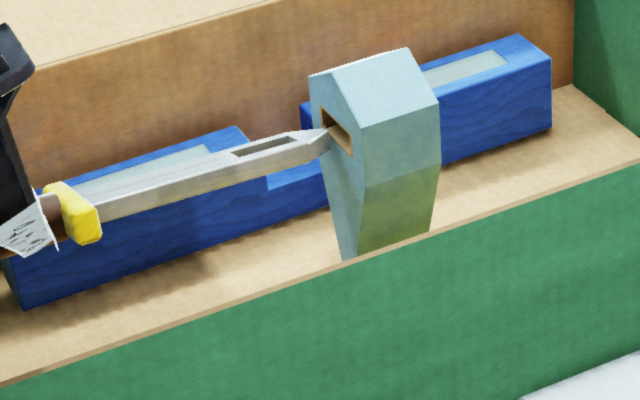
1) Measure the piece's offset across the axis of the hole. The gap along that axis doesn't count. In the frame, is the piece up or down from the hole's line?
It's down from the line in the frame.
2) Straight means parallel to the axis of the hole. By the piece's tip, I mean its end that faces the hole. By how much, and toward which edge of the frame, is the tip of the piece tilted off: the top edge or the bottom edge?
2° toward the bottom edge
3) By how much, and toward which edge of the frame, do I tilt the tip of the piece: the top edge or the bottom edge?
2° toward the top edge
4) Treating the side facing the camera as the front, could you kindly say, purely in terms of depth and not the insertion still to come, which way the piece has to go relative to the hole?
Toward the front
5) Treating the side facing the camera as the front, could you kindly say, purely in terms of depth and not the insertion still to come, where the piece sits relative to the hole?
Behind it
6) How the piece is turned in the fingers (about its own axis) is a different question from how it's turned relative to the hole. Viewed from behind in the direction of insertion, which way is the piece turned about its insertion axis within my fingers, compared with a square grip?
Anticlockwise
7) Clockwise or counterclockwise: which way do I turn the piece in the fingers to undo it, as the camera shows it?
clockwise
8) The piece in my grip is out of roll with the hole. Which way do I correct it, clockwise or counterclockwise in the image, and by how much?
Clockwise, by 17°.
